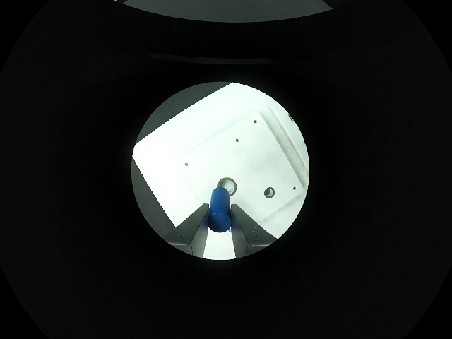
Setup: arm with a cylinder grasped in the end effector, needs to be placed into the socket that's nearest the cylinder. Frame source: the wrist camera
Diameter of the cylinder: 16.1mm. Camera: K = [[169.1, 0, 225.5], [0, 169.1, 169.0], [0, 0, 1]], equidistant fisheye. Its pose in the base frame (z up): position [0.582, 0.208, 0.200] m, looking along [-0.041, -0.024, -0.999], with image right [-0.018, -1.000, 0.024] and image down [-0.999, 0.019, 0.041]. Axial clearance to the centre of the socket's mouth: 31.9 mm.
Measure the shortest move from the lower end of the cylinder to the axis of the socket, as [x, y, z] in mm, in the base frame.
[2.2, -6.9, 0.0]
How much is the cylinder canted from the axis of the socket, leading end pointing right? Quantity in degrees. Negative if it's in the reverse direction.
0
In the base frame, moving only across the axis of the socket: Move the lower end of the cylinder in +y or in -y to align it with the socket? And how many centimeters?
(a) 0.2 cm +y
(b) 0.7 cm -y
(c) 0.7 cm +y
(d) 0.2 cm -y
b
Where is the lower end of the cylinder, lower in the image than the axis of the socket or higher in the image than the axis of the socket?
Lower
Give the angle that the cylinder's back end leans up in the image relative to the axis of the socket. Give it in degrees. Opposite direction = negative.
-11
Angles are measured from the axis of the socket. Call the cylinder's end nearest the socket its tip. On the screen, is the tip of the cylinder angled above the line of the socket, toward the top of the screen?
Yes
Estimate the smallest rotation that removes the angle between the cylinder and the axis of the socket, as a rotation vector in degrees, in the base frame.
[0, 11, 0]
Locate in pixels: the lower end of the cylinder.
[220, 195]
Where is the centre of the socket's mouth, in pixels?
[226, 187]
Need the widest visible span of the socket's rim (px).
16
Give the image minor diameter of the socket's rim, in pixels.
15
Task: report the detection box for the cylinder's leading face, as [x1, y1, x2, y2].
[211, 186, 229, 203]
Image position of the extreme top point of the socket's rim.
[226, 179]
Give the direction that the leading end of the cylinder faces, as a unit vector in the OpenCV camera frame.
[-0.02, -0.23, 0.97]
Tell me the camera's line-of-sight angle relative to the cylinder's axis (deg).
22
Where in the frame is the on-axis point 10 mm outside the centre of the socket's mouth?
[227, 188]
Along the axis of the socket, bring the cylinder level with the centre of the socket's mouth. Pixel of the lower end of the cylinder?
[220, 189]
